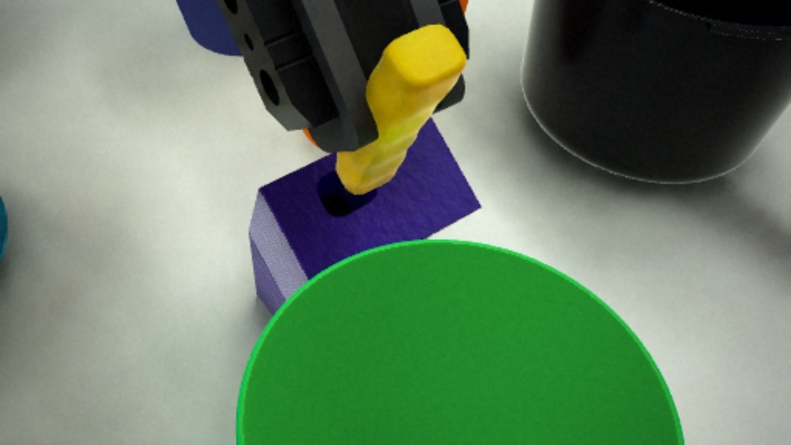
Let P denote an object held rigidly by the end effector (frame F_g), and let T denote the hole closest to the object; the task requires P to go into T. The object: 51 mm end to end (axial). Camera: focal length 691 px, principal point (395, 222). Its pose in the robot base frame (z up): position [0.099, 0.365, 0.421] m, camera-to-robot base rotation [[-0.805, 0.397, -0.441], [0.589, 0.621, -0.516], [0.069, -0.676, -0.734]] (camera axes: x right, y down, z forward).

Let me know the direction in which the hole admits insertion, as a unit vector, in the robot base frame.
[-0.15, -0.52, -0.84]

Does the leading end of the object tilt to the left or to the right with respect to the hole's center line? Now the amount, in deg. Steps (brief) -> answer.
Leading end at (364, 171)
50 mm back along its center line: (425, 54)
If it were straight, that would be at (432, 82)
The difference has a component of 6.4 px to the left
At about 6.51 px/mm, that's 6.4 / 6.51 = 1.0 mm
Its rear end leans asin(1.0 / 50) = 1° that way, so its leading end points to the right
Answer: 1 degree right

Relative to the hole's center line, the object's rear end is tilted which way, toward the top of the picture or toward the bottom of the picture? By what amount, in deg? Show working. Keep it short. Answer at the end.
Leading end at (364, 171)
50 mm back along its center line: (425, 54)
If it were straight, that would be at (432, 82)
The difference has a component of 28.7 px toward the top of the picture
At about 6.33 px/mm, that's 28.7 / 6.33 = 4.5 mm
Its rear end leans asin(4.5 / 50) = 5° that way, so its leading end points toward the bottom of the picture
Answer: 5 degrees up

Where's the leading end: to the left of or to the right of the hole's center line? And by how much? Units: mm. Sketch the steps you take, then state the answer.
Leading end at (364, 171), hole at (347, 189)
Gap along the axis ≈ 13.3 mm
Pushed straight in, it lands at (352, 186)
Its miss has a component of 5.7 px to the right
Scale that way ≈ 4.22 px/mm
Offset = 5.7 / 4.22 = 1.4 mm
Answer: 1.4 mm right

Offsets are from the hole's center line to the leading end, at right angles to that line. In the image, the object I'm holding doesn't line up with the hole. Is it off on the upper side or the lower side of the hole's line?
upper

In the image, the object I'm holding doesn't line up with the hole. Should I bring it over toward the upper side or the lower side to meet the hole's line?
lower

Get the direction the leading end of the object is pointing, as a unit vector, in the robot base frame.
[-0.12, -0.44, -0.89]

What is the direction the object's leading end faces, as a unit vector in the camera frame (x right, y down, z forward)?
[-0.23, 0.28, 0.93]

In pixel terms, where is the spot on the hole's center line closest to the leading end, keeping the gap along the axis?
(358, 174)
